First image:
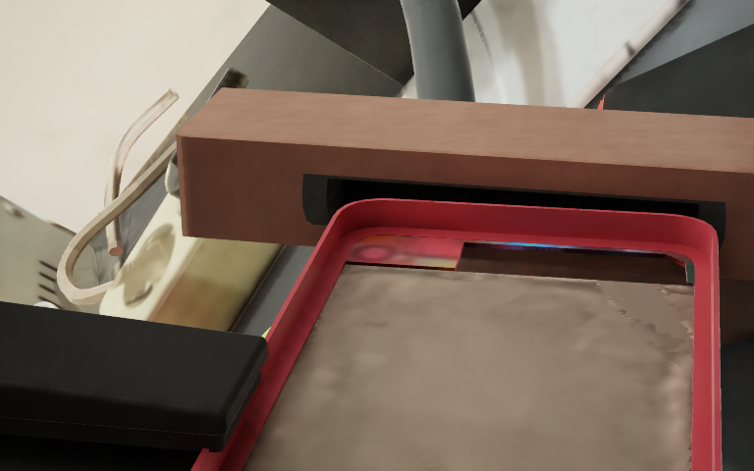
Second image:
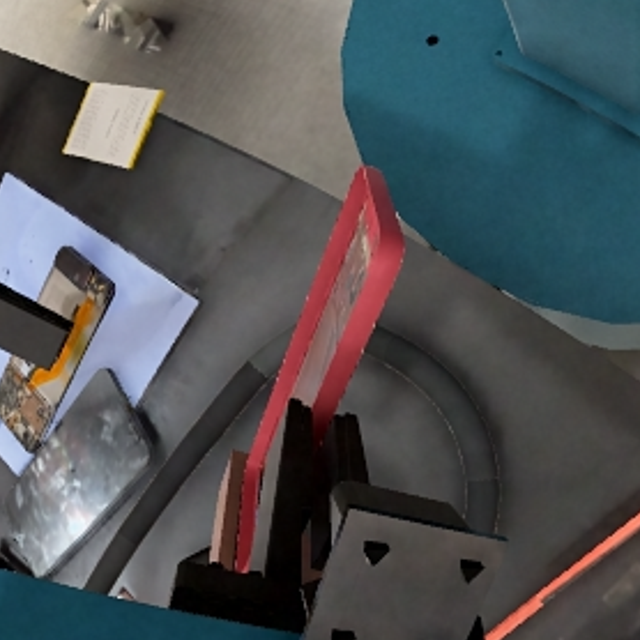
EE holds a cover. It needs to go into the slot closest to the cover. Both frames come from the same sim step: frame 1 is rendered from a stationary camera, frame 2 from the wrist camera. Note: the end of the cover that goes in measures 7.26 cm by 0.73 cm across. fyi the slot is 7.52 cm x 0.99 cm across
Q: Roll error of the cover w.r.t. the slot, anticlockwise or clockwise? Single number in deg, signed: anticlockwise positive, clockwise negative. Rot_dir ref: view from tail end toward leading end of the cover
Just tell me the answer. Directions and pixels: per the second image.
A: +1
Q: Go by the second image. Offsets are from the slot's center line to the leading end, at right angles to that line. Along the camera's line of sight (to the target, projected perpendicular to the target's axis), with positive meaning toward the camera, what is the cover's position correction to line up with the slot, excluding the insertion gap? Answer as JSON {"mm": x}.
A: {"mm": 4.2}
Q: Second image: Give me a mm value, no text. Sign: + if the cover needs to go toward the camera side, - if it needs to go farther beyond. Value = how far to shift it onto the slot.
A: 4.2
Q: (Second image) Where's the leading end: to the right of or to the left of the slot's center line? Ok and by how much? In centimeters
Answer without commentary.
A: Left, 0.37 cm
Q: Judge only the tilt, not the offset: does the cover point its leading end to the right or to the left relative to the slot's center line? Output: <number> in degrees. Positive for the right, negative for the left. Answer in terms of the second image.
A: -1
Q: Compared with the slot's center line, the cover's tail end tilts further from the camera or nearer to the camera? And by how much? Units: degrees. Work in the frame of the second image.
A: Further, 1 degree
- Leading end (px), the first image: (526, 222)
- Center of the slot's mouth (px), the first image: (508, 213)
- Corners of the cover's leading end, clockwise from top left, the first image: (366, 196), (694, 214), (691, 248), (366, 229)
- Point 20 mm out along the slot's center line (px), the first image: (494, 252)
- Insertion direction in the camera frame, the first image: [0.21, -0.39, 0.90]
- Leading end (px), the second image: (247, 529)
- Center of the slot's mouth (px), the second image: (246, 553)
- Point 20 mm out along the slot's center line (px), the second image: (258, 525)
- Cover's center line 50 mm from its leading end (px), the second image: (280, 444)
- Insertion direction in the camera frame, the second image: [-0.31, 0.71, 0.63]
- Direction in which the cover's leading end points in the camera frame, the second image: [-0.33, 0.72, 0.61]
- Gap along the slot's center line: 1.04 cm
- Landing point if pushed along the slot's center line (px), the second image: (241, 543)
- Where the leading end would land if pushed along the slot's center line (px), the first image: (532, 202)
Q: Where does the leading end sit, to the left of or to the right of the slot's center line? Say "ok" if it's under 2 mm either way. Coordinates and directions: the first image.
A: Right
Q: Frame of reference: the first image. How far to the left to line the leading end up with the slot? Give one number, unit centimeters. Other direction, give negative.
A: +0.40
